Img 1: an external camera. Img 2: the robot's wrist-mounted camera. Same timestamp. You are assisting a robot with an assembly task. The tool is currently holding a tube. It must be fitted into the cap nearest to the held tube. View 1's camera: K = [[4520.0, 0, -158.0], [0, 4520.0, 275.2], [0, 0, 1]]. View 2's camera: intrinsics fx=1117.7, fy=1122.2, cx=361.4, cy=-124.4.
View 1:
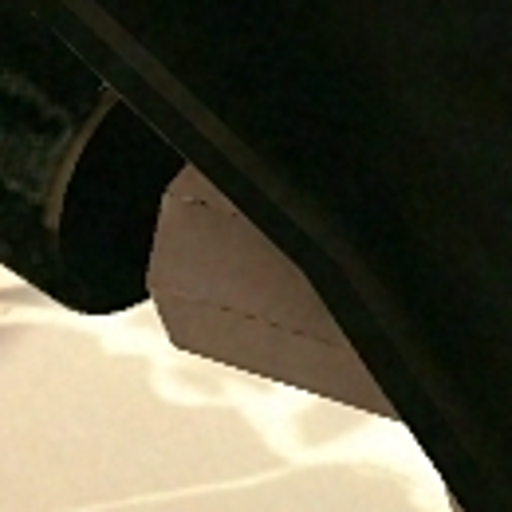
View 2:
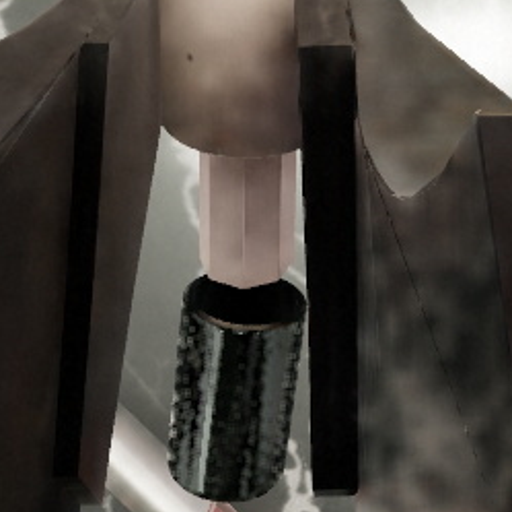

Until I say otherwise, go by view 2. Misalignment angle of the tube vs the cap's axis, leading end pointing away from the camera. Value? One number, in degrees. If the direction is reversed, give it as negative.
11
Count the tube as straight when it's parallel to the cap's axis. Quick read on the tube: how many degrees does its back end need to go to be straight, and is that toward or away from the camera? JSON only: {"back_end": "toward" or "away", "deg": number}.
{"back_end": "away", "deg": 11}
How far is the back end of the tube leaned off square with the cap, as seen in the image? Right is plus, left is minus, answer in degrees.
-5°
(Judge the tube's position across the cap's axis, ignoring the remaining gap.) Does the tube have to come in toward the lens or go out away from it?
in
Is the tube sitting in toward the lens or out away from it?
out
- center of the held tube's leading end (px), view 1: [222, 238]
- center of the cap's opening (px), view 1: [153, 177]
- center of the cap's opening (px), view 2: [245, 298]
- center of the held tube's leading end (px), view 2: [247, 258]
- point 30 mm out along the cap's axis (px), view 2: [270, 89]
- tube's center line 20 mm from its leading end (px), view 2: [248, 131]
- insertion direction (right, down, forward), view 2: [-0.12, 0.99, 0.11]
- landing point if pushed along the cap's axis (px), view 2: [243, 292]
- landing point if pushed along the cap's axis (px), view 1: [157, 198]
